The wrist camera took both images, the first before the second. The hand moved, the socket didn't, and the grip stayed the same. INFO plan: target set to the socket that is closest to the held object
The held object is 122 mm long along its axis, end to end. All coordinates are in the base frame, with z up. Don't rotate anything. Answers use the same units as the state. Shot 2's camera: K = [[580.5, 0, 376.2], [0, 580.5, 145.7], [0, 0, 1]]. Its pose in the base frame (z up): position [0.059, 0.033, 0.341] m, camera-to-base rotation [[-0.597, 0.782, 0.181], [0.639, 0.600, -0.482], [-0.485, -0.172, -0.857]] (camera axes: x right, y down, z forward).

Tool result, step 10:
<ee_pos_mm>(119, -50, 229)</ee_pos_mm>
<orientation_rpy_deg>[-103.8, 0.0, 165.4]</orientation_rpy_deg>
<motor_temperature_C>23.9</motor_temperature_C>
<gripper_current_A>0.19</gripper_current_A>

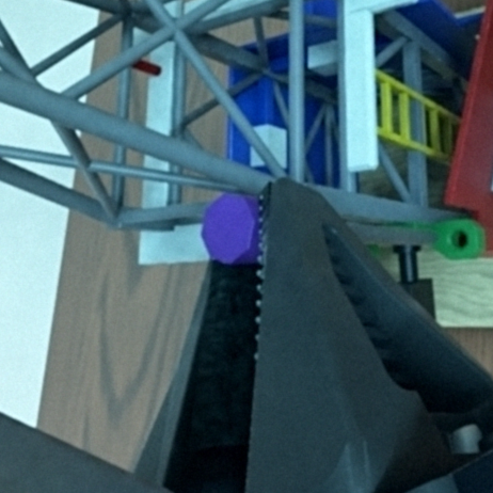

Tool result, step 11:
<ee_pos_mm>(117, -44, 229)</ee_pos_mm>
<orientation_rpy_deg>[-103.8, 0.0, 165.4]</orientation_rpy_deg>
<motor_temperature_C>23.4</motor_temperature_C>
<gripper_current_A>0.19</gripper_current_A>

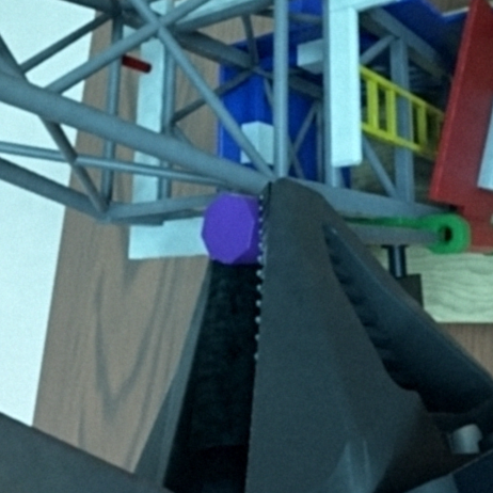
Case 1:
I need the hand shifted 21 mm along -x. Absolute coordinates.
(96, -44, 229)
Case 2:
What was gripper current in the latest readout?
0.19 A
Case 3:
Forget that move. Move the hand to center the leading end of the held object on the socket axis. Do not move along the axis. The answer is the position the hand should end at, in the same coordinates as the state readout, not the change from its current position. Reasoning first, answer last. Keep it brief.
Now at (117, -44, 229)
Move by (-2, 1, 0)
x: 117 - 2 = 115
y: -44 + 1 = -43
z: 229 + 0 = 229
Final answer: (115, -43, 229)
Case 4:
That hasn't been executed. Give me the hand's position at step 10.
(119, -50, 229)
